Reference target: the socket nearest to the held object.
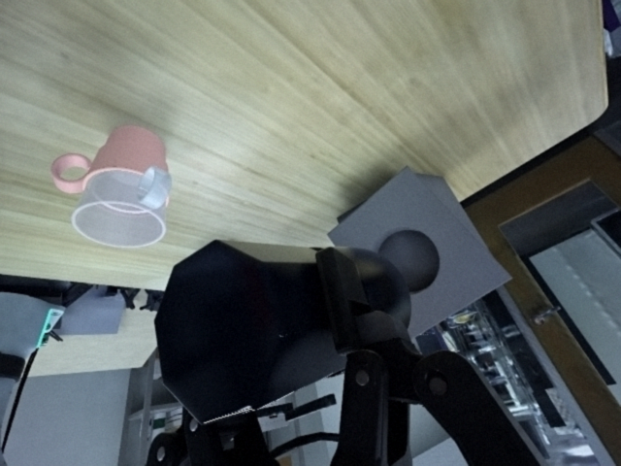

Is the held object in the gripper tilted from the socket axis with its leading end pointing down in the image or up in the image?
Down
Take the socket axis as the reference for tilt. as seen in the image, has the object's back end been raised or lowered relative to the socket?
it's been raised.
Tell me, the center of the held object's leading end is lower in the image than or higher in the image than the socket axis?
Lower
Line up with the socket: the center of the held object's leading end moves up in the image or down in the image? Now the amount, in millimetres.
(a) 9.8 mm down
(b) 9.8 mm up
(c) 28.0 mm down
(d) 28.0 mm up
d
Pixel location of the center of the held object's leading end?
[354, 302]
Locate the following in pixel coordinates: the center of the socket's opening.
[402, 260]
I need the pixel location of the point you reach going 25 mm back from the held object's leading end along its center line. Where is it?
[341, 304]
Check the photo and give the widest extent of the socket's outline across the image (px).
71
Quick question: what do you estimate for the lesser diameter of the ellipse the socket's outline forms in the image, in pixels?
67
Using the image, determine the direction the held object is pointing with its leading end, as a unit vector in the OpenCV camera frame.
[0.48, 0.16, 0.86]
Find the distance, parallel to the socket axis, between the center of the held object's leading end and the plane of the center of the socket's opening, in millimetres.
Unclear from nearly end-on: about 129 to 164 mm. A side view would settle it.
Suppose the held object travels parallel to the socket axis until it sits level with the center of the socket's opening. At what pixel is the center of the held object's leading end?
[396, 284]
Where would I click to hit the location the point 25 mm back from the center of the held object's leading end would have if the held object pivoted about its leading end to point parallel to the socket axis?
[341, 308]
